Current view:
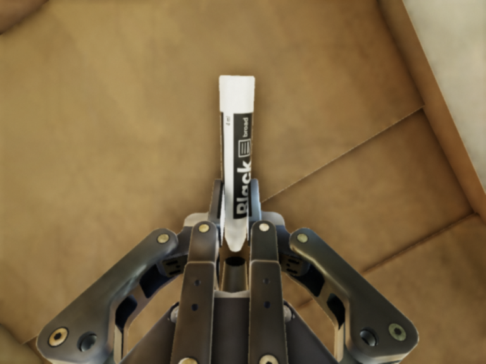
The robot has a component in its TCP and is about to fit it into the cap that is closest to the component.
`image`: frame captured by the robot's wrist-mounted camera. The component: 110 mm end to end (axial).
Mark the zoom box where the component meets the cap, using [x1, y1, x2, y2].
[160, 180, 290, 310]
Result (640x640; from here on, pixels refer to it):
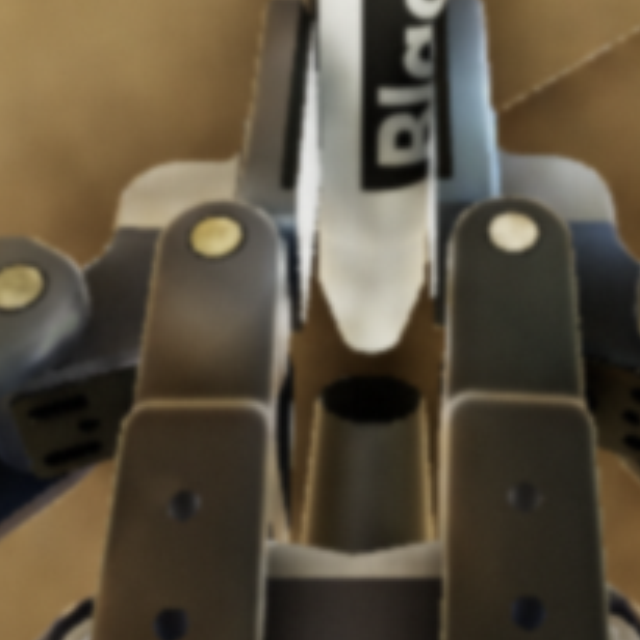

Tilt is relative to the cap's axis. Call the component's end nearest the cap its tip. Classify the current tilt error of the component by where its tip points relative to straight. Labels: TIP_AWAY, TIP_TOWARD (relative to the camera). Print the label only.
TIP_AWAY

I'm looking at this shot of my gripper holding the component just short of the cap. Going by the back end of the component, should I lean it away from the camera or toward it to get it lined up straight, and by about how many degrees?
Away from the camera, 13.7°

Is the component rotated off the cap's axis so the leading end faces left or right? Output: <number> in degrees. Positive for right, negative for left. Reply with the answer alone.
+0.7

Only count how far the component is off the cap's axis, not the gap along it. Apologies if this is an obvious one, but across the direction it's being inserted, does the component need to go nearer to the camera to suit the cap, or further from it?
further

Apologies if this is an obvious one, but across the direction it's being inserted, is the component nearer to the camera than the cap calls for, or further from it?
nearer

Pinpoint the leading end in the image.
[371, 333]

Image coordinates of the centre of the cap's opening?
[370, 399]

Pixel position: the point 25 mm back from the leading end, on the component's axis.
[372, 180]

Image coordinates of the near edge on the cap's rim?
[370, 424]

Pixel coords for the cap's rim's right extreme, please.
[422, 400]

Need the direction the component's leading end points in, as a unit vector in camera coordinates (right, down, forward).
[-0.02, 0.92, 0.40]

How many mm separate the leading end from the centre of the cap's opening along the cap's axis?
11.0 mm

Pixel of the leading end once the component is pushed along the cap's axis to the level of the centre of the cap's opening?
[369, 406]
